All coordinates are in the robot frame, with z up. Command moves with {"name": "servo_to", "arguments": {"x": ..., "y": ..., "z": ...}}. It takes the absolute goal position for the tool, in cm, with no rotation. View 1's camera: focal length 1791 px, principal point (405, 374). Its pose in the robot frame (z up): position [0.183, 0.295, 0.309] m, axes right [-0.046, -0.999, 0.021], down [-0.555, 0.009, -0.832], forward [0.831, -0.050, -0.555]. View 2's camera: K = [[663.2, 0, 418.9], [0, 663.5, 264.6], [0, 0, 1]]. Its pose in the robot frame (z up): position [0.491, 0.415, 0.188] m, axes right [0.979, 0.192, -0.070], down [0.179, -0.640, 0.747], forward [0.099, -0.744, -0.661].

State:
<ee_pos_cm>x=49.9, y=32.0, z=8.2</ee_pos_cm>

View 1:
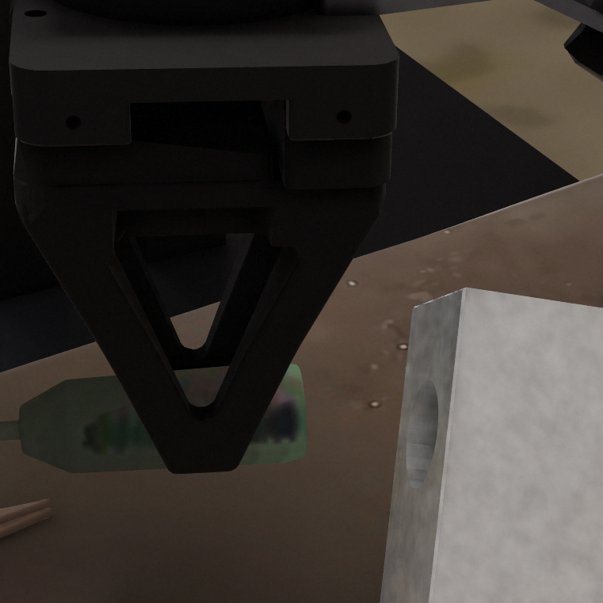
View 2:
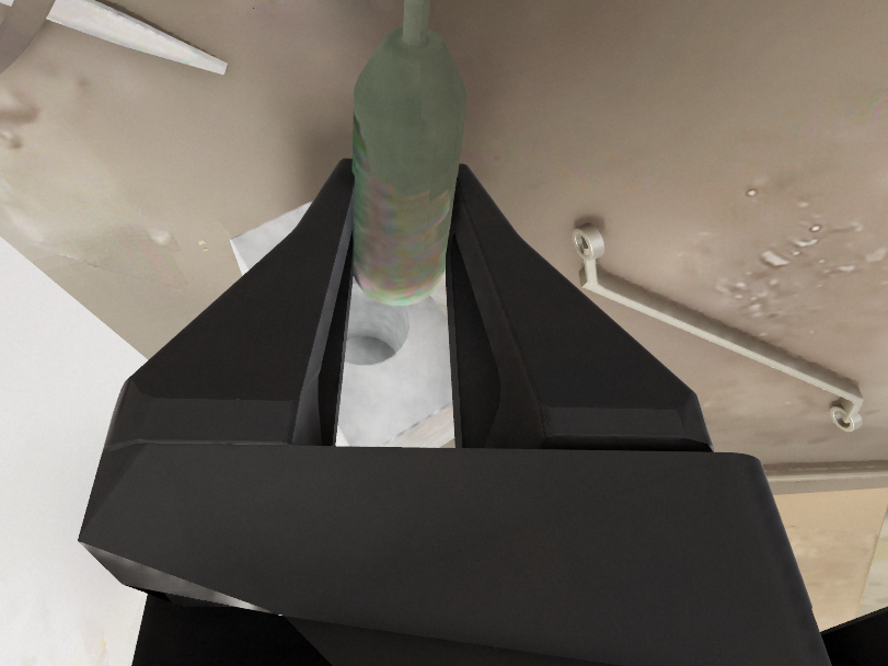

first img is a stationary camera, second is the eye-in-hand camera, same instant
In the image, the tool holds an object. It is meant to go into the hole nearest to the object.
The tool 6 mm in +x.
{"name": "servo_to", "arguments": {"x": 50.5, "y": 32.0, "z": 8.2}}
